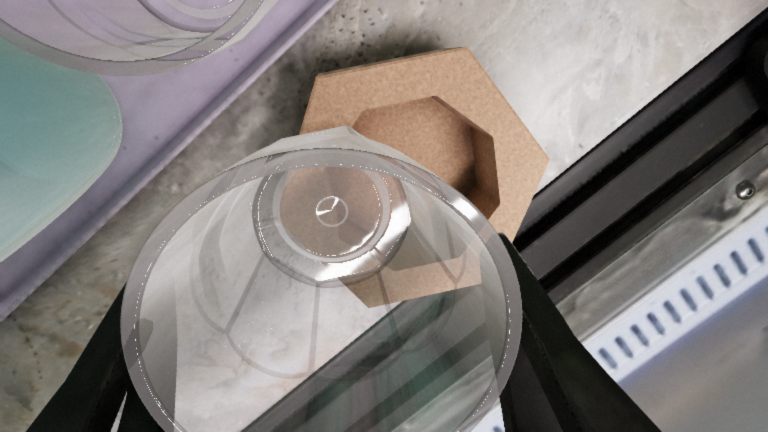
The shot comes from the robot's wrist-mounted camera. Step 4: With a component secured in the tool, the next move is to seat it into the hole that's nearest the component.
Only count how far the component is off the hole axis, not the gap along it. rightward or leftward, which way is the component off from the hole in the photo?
leftward
